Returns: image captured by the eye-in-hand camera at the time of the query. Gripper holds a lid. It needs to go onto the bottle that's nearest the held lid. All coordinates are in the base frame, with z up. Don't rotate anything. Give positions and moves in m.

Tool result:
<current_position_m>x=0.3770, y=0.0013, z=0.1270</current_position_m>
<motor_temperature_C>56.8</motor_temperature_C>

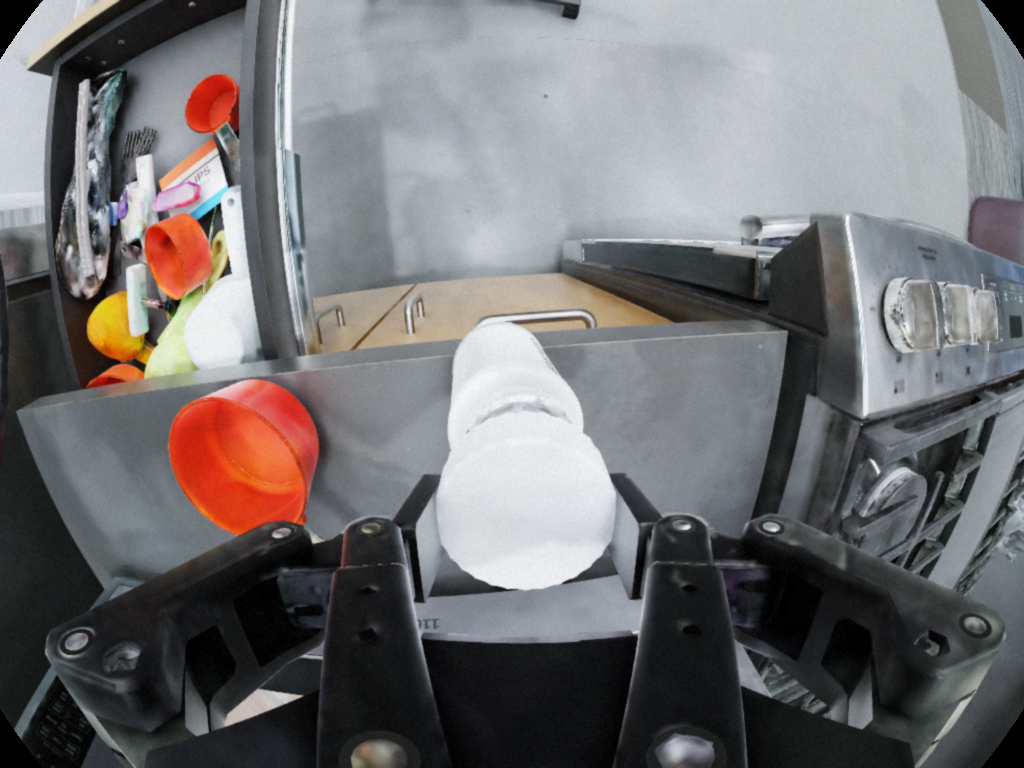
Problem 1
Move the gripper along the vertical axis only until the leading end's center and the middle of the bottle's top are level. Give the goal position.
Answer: x=0.3770, y=0.0013, z=0.1051
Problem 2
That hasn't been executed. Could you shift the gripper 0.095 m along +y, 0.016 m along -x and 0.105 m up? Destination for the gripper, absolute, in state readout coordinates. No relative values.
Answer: x=0.3610, y=0.0963, z=0.2320
